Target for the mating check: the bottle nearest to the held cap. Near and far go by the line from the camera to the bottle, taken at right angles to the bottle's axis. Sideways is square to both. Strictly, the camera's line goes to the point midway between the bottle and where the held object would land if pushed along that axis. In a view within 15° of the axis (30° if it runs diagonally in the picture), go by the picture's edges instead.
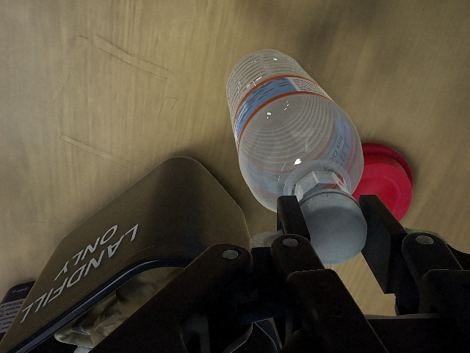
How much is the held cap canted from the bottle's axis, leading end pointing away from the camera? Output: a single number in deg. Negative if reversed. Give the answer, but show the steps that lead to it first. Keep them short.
If it were straight, the held cap would be seen about 37° from end-on
It's seen about 33° from end-on
Its rear end leans 37 - 33 = 4° towards the camera, so its leading end points away from the camera
So: 4
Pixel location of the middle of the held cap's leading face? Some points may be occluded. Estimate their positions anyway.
(326, 220)
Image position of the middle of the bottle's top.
(323, 203)
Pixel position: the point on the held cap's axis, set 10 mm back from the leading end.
(330, 233)
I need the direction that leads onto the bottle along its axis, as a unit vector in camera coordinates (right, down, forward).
[-0.07, -0.45, 0.89]
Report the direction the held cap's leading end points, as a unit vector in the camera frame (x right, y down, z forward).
[0.01, -0.43, 0.90]
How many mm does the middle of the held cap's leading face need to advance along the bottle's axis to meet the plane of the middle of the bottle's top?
11.4 mm
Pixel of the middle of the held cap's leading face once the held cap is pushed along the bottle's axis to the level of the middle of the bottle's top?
(318, 205)
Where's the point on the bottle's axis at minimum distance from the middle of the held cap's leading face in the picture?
(331, 217)
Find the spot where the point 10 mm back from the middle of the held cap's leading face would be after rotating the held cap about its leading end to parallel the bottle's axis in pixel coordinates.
(332, 234)
